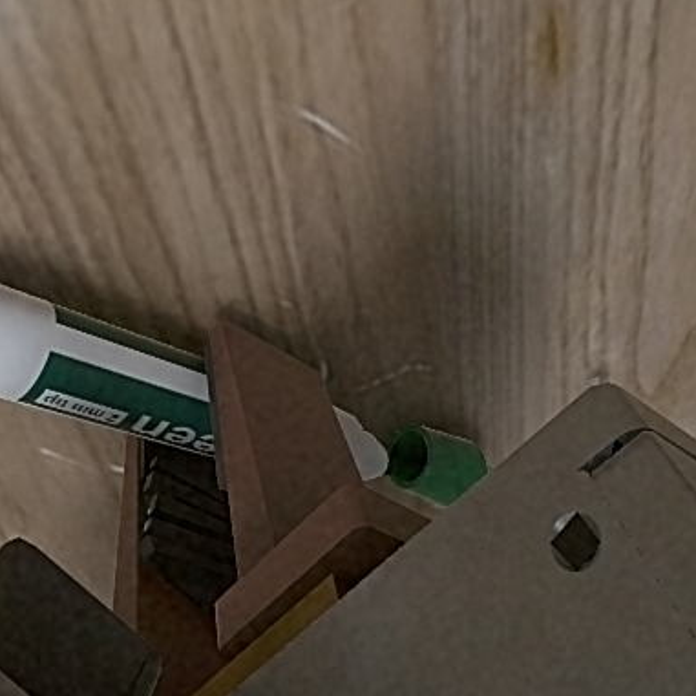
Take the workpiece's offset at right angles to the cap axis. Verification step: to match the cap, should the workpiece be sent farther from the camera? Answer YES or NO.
NO
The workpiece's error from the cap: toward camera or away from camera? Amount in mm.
Away from camera, 2 mm.
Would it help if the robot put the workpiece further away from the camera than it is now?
No
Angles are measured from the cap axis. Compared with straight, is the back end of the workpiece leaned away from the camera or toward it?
Toward the camera
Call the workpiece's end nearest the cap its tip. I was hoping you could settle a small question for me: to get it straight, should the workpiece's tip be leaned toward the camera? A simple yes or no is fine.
Yes
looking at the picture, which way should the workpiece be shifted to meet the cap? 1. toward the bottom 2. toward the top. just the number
2
